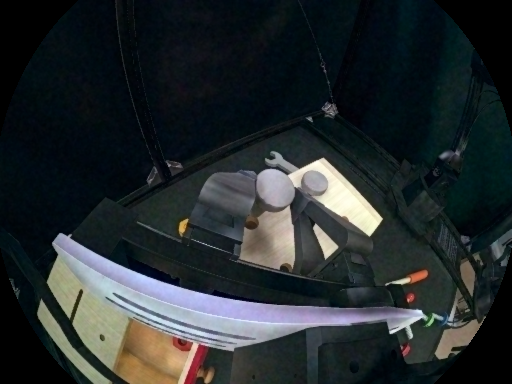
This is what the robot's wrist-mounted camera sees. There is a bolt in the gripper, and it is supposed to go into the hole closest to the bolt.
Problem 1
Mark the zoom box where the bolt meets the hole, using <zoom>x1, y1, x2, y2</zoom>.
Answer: <zoom>200, 160, 300, 260</zoom>
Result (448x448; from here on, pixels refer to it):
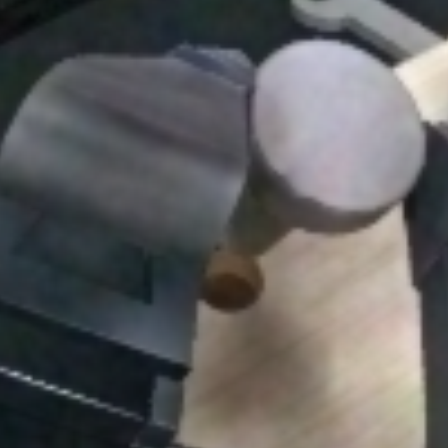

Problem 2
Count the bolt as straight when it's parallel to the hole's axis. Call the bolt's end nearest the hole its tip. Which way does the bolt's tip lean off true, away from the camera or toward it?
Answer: Away

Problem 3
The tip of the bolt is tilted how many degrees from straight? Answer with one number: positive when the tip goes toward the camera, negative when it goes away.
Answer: -7°

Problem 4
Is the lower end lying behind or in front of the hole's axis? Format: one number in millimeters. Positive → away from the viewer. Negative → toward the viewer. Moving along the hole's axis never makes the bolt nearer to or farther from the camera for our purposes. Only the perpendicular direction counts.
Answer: 10.4

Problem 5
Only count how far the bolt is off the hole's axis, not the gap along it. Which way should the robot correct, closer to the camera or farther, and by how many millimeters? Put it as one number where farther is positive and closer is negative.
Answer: -10.4 mm

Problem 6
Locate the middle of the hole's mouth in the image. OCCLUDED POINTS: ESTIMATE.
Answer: [228, 280]

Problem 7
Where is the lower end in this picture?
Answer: [245, 229]

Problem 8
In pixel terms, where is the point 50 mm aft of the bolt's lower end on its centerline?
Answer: [330, 133]

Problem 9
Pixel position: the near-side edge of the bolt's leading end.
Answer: [238, 257]

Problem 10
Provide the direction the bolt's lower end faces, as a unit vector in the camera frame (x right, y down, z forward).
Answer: [-0.30, 0.42, 0.85]

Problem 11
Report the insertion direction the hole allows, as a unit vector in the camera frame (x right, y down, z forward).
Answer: [-0.11, 0.58, 0.81]

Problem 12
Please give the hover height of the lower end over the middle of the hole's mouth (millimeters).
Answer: 6.2 mm

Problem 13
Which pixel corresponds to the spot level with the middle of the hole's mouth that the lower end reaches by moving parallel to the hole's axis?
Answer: [242, 242]
